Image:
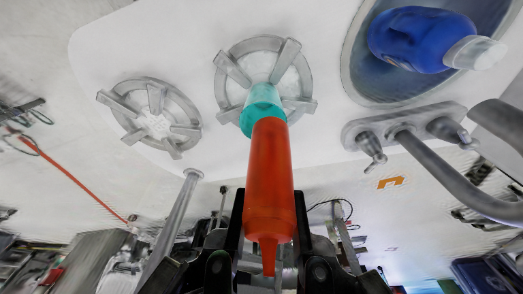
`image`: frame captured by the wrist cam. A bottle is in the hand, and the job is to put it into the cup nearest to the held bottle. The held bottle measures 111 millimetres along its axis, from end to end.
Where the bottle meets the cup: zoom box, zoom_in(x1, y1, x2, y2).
zoom_in(100, 14, 380, 294)
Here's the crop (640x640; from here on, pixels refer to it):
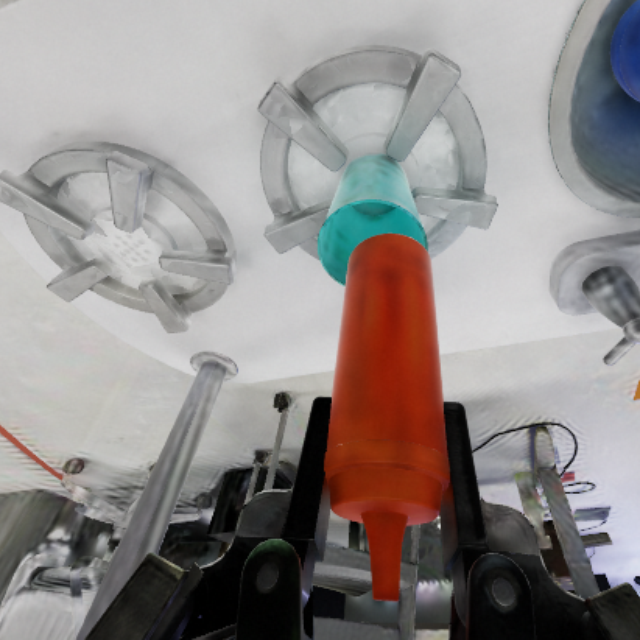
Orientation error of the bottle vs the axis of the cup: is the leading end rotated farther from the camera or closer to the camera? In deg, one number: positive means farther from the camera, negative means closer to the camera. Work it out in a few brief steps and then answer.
If it were straight, the bottle would be seen about 36° from end-on
It's seen about 40° from end-on
Its tail end leans 40 - 36 = 4° farther from the camera, so its leading end points closer to the camera
Answer: -4
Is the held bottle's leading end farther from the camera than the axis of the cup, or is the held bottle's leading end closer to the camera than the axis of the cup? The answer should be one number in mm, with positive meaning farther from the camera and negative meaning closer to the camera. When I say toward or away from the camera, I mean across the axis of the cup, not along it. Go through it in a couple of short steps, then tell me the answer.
Leading end at [389, 266], cup at [372, 251]
Gap along the axis ≈ 6.9 mm
Pushed straight in, it lands at [389, 257]
Its miss has a component of 5.6 px farther from the camera
Scale that way ≈ 1.88 px/mm
Offset = 5.6 / 1.88 = 3.0 mm
Answer: 3.0
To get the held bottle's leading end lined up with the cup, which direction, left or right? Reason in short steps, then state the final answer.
Leading end at [389, 266], cup at [372, 251]
Gap along the axis ≈ 6.9 mm
Pushed straight in, it lands at [389, 257]
Its miss has a component of 17.3 px right
Scale that way ≈ 2.26 px/mm
Offset = 17.3 / 2.26 = 7.7 mm
Answer: left
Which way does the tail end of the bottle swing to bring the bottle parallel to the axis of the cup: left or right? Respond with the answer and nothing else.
right
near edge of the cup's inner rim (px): [371, 202]
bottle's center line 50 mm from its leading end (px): [387, 363]
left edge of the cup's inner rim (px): [319, 251]
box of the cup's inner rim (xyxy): [320, 203, 424, 291]
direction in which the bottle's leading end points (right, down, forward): [0.05, -0.72, 0.69]
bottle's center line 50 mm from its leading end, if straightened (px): [392, 357]
